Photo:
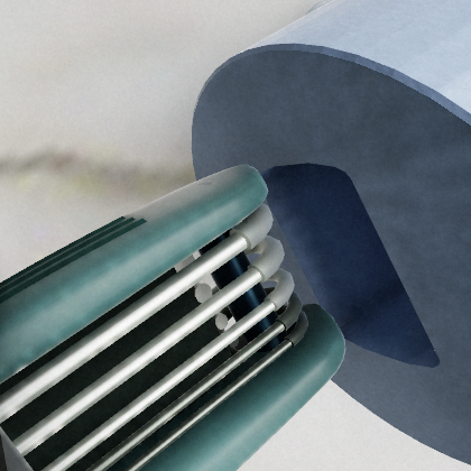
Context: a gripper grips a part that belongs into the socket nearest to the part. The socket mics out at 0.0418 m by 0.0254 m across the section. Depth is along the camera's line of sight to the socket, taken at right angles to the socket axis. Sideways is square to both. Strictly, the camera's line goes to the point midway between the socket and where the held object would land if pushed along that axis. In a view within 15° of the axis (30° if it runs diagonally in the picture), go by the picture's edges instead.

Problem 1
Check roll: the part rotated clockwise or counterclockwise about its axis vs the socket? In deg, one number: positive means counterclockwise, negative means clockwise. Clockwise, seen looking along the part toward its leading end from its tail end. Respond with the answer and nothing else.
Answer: -1
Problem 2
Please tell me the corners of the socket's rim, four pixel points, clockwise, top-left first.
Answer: (250, 168), (341, 159), (448, 377), (337, 339)
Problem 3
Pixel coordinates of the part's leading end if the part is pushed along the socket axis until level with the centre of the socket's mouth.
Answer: (329, 220)
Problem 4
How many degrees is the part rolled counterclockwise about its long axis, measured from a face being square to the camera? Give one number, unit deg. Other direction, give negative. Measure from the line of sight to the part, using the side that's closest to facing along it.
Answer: -25
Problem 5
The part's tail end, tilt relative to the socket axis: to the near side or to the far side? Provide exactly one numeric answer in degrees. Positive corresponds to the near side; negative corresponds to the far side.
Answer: 0
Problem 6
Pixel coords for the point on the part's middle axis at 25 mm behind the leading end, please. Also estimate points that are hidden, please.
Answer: (175, 327)
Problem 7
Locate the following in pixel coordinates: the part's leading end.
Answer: (287, 248)
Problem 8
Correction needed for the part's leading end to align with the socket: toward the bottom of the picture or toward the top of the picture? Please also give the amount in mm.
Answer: 7.0 mm down
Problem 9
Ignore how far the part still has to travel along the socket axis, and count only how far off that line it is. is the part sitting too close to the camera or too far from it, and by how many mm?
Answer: too close to the camera, 6.8 mm
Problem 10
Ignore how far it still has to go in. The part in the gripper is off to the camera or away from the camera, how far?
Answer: To the camera, 6.8 mm.
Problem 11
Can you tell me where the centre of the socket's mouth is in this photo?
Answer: (339, 262)
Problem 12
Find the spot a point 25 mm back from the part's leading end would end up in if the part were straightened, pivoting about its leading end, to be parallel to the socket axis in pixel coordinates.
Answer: (174, 326)
